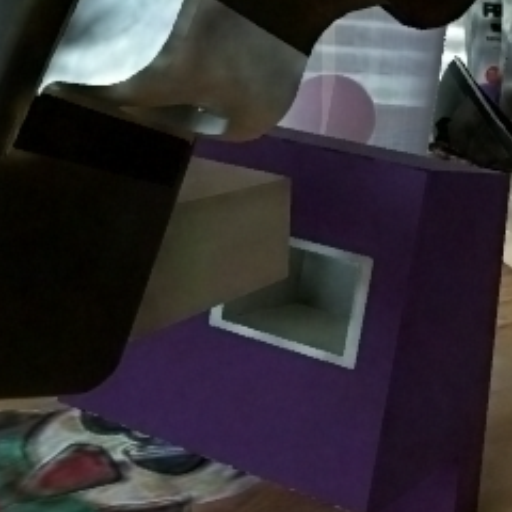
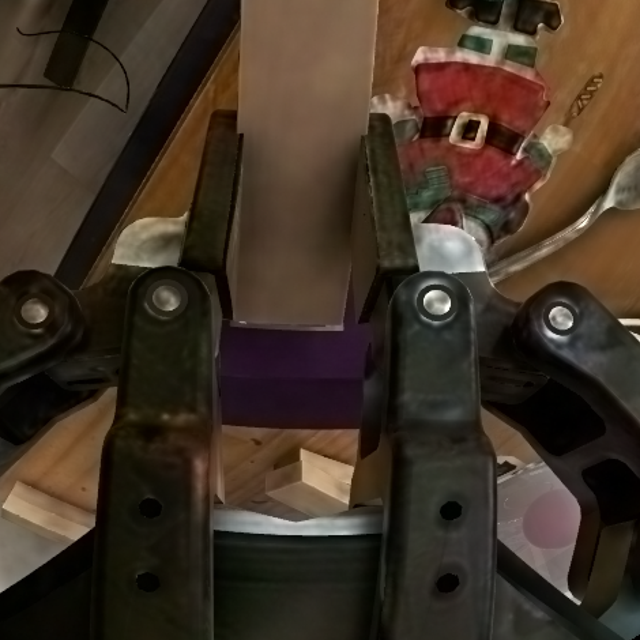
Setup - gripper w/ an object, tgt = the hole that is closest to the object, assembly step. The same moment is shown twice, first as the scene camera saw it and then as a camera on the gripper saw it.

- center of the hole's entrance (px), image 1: [288, 292]
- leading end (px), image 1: [222, 211]
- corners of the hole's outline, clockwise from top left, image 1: [235, 231], [359, 264], [343, 357], [220, 319]
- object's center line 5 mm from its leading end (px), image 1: [193, 218]
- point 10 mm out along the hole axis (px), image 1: [243, 300]
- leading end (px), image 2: [287, 304]
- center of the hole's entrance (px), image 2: [287, 304]
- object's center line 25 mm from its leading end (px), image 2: [294, 218]
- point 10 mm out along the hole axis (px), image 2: [289, 282]
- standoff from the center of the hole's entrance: 18 mm
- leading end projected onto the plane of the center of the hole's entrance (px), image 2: [284, 345]
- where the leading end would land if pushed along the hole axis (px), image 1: [305, 208]
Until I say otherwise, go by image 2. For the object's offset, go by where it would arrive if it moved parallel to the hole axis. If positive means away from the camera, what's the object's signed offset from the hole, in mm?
-15 mm
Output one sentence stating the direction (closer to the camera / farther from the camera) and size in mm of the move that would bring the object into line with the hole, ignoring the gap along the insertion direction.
Move it 15 mm farther from the camera.
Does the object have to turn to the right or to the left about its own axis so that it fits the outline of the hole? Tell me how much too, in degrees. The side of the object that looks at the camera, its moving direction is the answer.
1° left
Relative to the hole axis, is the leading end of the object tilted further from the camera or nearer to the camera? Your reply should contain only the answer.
nearer
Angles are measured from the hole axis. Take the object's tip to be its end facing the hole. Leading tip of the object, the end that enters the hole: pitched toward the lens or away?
Toward the lens
